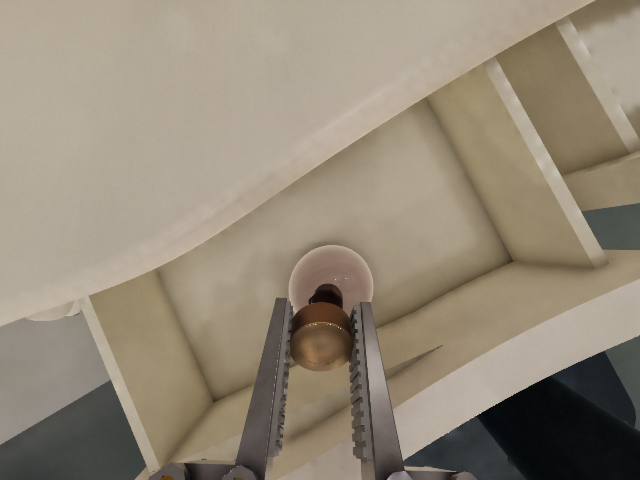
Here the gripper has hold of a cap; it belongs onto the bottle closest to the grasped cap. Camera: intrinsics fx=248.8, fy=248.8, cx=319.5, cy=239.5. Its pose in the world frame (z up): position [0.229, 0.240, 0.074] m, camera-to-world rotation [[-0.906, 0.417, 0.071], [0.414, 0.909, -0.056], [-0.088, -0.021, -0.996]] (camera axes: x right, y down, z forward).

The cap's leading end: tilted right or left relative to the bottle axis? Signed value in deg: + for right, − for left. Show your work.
Leading end at (321, 325)
10 mm back along its center line: (321, 341)
If it were straight, that would be at (319, 332)
The difference has a component of 1.8 px right
At about 2.19 px/mm, that's 1.8 / 2.19 = 0.8 mm
Its tail end leans asin(0.8 / 10) = 5° that way, so its leading end points left
=> -5

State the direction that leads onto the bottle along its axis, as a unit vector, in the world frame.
[0.00, 0.00, -1.00]

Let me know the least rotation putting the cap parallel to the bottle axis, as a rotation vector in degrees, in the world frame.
[24, -6, 0]

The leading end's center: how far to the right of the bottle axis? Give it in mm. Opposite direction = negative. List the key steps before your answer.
Leading end at (321, 325), bottle at (325, 306)
Gap along the axis ≈ 39.8 mm
Pushed straight on, it lands at (326, 306)
Its miss has a component of 0.7 px right
Scale that way ≈ 1.53 px/mm
Offset = 0.7 / 1.53 = 0.5 mm
=> 0.5

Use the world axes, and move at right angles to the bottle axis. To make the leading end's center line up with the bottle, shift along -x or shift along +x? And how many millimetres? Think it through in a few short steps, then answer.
Move right ≈ -0.4 mm, along [-0.91, 0.42, 0.00]
Move toward the bottom of the picture ≈ 0.4 mm, along [0.42, 0.91, 0.00]
x: -0.4 × -0.91 + 0.4 × 0.42 = 0.5 mm
=> 0.5 mm +x

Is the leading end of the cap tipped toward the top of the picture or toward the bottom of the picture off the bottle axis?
Up

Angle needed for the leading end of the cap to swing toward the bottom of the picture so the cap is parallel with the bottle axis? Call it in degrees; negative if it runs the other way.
25

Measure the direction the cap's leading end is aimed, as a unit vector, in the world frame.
[-0.10, -0.41, -0.91]
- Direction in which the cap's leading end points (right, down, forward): [0.00, -0.40, 0.92]
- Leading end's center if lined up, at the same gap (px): (320, 326)
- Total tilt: 25°
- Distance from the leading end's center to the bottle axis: 0.6 mm
